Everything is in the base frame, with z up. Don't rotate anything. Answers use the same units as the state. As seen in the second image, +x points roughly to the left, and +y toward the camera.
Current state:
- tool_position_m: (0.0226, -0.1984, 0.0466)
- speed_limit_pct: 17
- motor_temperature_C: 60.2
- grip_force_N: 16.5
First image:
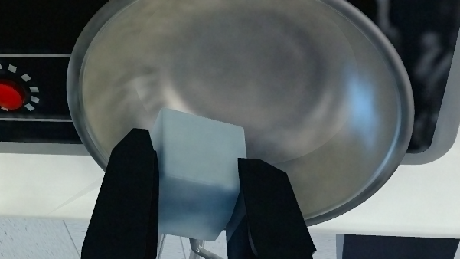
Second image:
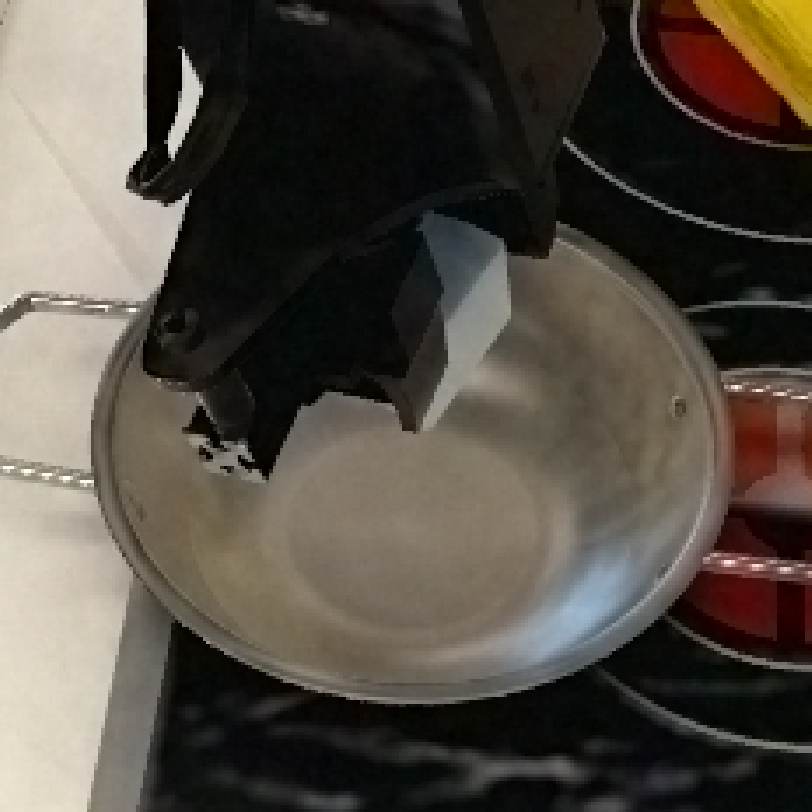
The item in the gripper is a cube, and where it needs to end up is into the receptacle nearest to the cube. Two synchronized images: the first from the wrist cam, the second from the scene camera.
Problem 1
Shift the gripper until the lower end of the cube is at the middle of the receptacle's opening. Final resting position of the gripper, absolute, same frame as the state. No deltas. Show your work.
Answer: Now at (0.0226, -0.1984, 0.0466)
Move by (-0.0044, 0.0129, -0.0048)
x: 0.0226 - 0.0044 = 0.0182
y: -0.1984 + 0.0129 = -0.1855
z: 0.0466 - 0.0048 = 0.0418
Answer: (0.0182, -0.1855, 0.0418)

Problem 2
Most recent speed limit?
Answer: 17%
